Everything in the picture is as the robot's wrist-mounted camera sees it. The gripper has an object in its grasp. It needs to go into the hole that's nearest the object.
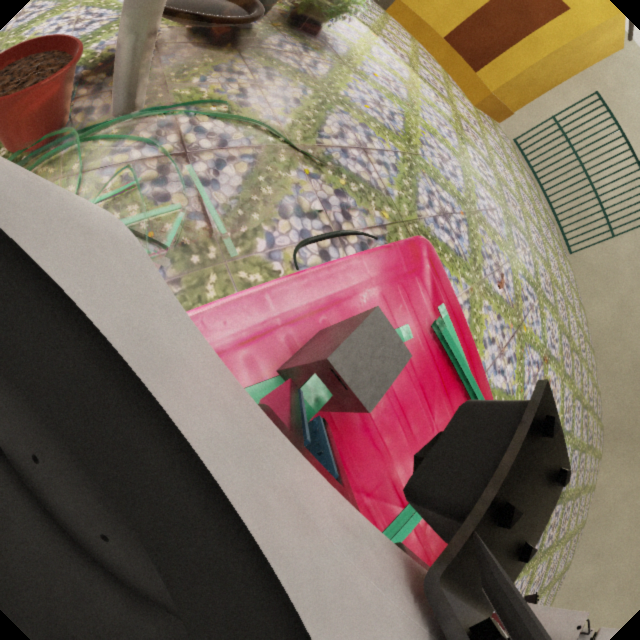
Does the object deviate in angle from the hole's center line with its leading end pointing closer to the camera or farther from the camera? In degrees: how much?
4.0 deg farther
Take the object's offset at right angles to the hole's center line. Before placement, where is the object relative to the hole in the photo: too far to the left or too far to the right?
It's too far to the left.
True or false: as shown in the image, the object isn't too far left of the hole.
False
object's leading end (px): (323, 384)
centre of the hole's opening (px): (338, 378)
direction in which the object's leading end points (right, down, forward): [0.59, -0.54, 0.60]
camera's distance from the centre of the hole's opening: 16.2 cm
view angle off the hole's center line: 63.0 deg
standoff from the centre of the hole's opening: 9 mm
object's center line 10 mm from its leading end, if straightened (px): (311, 397)
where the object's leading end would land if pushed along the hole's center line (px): (334, 372)
